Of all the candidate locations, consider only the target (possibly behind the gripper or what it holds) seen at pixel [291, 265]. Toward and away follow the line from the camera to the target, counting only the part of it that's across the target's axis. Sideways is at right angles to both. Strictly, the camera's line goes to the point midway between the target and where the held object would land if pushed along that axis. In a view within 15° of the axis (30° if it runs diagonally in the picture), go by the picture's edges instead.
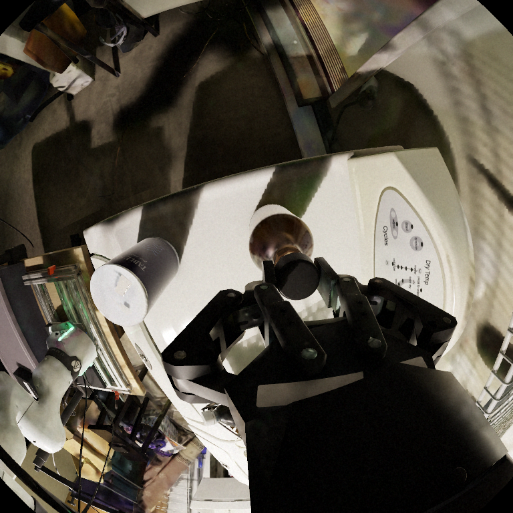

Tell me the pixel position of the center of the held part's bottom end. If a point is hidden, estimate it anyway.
(294, 272)
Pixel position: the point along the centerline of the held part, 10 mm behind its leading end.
(297, 278)
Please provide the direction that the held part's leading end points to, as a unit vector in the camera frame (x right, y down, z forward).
[-0.03, -0.33, 0.94]
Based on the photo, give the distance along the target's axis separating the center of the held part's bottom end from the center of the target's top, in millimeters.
22.5
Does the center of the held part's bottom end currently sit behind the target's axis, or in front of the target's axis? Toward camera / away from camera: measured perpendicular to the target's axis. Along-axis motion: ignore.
In front
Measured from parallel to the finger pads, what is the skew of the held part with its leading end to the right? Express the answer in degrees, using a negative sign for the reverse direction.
0.4
